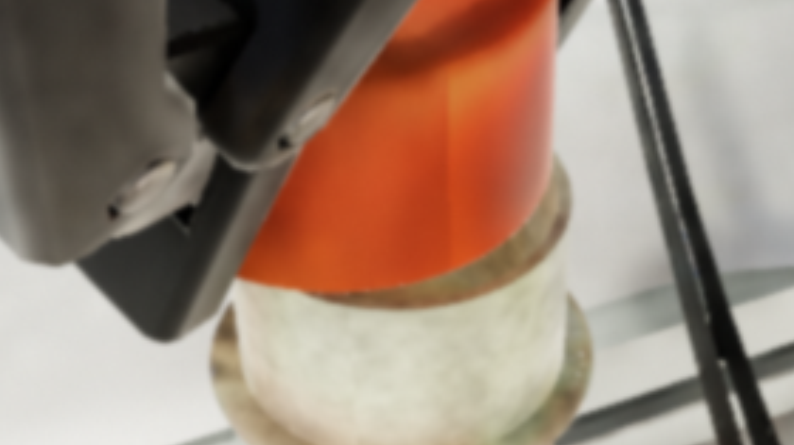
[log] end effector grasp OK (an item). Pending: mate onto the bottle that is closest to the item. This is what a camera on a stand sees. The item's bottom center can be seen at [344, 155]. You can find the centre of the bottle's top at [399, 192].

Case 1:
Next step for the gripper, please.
Shift the item 5.5 mm to the right and 4.9 mm away from the viewer. Then push it straight on.
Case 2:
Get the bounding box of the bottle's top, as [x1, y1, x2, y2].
[221, 90, 571, 309]
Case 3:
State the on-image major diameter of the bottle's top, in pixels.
350
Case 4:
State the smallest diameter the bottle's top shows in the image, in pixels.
219
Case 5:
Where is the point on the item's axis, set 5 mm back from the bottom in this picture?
[341, 116]
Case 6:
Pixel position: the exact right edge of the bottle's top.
[572, 187]
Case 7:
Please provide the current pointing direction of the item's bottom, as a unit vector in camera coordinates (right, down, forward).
[-0.08, 0.71, 0.70]
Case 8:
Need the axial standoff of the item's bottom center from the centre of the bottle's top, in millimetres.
9.1
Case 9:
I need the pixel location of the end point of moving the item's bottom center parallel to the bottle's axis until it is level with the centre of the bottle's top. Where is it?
[348, 223]
